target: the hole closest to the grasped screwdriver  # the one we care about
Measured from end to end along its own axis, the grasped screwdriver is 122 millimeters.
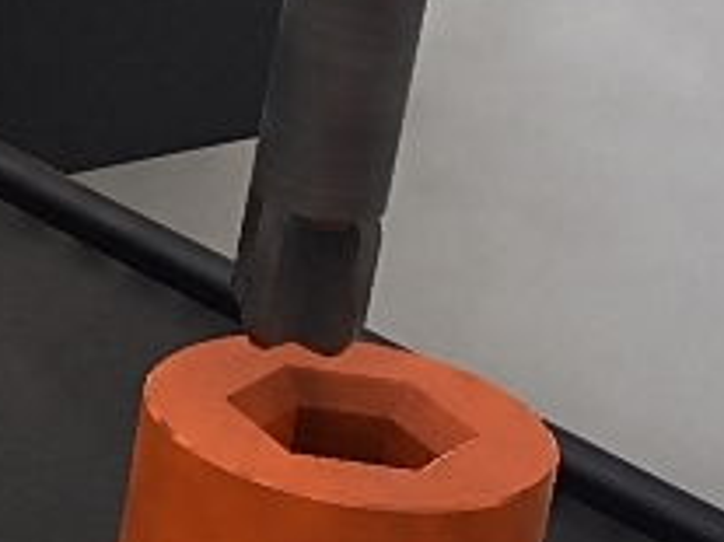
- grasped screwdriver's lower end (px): [291, 337]
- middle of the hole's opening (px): [351, 416]
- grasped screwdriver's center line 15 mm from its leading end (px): [331, 124]
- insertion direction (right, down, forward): [-0.13, 0.93, 0.34]
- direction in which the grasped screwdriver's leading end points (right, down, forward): [-0.15, 0.93, 0.33]
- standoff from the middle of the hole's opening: 6.5 mm
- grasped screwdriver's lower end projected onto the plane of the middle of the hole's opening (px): [275, 427]
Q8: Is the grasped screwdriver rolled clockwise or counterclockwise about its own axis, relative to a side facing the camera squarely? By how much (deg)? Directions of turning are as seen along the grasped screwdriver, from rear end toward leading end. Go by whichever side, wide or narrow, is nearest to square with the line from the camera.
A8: 10.5° counterclockwise
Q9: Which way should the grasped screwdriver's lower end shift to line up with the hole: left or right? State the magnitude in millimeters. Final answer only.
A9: 4.8 mm right
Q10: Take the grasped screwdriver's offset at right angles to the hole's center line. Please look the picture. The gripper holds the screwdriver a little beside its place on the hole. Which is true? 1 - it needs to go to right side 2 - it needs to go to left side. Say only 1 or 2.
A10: 1
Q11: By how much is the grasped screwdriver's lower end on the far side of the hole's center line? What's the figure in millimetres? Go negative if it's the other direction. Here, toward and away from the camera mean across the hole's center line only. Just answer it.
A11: -4.2
